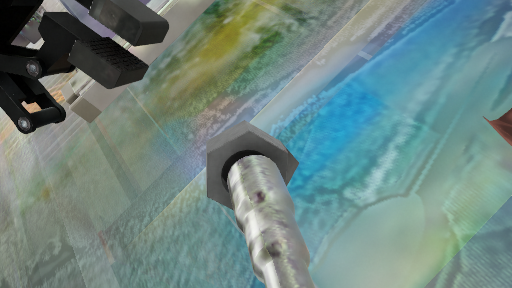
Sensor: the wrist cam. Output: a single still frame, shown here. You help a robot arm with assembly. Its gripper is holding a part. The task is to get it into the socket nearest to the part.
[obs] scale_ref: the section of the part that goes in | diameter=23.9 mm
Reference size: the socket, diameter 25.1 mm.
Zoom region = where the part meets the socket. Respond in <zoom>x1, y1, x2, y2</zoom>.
<zoom>110, 58, 340, 288</zoom>
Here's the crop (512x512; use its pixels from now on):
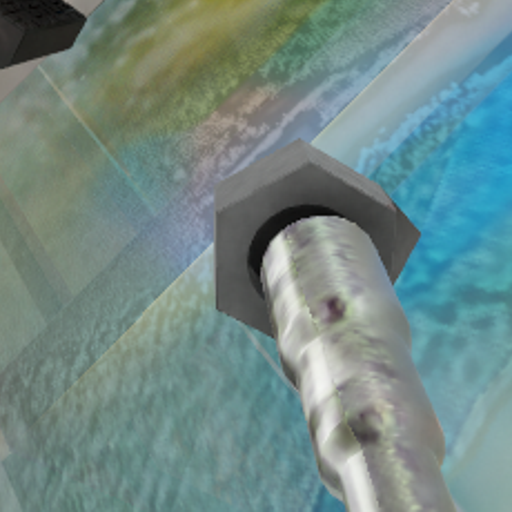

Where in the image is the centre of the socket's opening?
(306, 260)

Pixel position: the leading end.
(318, 266)

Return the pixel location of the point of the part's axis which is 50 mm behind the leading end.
(372, 429)

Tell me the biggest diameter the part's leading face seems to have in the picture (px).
118 px

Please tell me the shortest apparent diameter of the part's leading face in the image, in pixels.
99 px

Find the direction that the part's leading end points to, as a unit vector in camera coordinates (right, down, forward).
[-0.17, -0.45, 0.88]

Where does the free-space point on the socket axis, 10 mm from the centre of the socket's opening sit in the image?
(312, 278)

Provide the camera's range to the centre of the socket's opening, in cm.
20.6 cm

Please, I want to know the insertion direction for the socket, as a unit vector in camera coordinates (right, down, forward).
[-0.14, -0.29, 0.95]

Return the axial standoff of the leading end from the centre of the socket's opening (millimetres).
9.9 mm

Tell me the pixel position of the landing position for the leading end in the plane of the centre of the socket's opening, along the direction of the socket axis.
(312, 249)

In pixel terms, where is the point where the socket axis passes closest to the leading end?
(312, 278)

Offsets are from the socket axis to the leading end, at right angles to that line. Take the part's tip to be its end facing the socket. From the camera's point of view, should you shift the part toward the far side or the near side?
The far side

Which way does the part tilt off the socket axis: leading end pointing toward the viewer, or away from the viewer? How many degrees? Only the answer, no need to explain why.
Toward, 10°

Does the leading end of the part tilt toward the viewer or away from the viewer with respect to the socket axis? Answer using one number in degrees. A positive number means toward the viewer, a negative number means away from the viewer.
+10

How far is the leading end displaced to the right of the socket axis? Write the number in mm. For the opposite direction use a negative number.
+2.1

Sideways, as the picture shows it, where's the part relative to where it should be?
Too far right
